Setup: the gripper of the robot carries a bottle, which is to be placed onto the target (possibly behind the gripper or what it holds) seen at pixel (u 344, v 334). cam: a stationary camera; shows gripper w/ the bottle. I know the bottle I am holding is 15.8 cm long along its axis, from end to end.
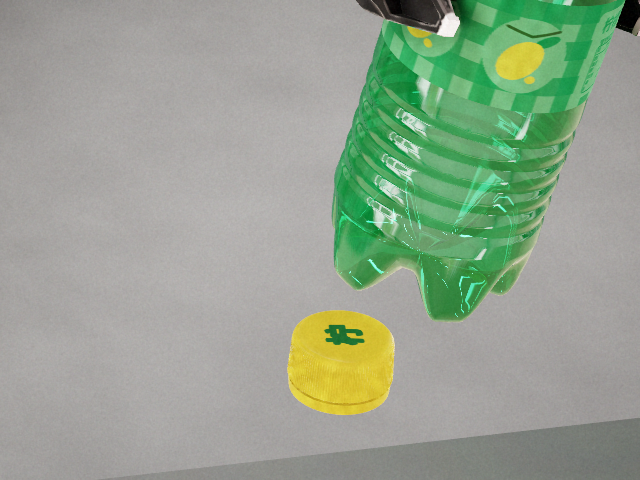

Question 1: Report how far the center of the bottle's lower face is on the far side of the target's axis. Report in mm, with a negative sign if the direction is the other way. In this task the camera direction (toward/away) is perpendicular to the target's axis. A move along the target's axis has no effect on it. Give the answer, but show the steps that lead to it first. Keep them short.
Bottom at (414, 270), target at (344, 334)
Gap along the axis ≈ 21.7 mm
Pushed straight on, it lands at (407, 335)
Its miss has a component of 6.3 px to the far side
Scale that way ≈ 1.92 px/mm
Offset = 6.3 / 1.92 = 3.3 mm
=> +3.3
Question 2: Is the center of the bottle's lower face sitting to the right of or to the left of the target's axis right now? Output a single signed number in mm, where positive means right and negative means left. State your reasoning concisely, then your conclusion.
Bottom at (414, 270), target at (344, 334)
Gap along the axis ≈ 21.7 mm
Pushed straight on, it lands at (407, 335)
Its miss has a component of 62.7 px right
Scale that way ≈ 3.54 px/mm
Offset = 62.7 / 3.54 = 17.7 mm
=> +17.7
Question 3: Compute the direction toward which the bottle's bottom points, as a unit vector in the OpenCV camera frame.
[-0.26, 0.83, 0.50]
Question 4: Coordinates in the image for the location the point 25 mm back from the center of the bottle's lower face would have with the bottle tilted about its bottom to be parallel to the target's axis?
(423, 192)
